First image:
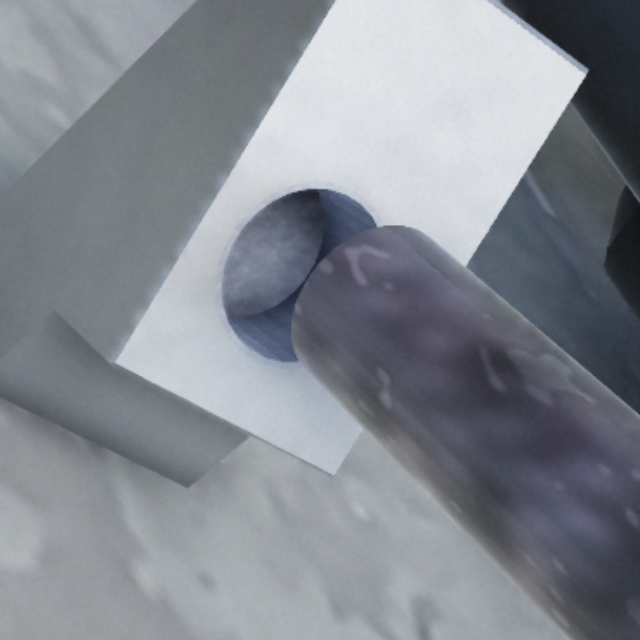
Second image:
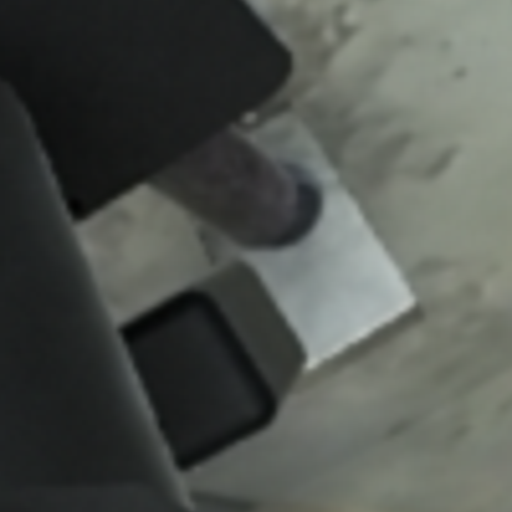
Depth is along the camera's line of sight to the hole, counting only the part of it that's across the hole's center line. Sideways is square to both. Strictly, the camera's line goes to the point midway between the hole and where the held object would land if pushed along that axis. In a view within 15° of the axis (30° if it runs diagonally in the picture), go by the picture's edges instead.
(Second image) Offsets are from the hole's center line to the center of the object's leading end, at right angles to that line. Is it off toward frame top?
No
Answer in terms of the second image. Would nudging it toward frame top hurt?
No
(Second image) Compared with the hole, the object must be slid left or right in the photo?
Right
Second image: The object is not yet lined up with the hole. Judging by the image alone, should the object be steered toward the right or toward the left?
Toward the right
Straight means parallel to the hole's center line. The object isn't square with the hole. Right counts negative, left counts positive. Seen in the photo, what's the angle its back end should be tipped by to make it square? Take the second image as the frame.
-9.4°
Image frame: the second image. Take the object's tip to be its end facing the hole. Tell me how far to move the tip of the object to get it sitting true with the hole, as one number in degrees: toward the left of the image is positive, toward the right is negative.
9.4°
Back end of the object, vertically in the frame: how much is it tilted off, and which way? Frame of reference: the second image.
2.9°, up
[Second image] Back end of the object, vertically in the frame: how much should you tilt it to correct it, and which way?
2.9°, down
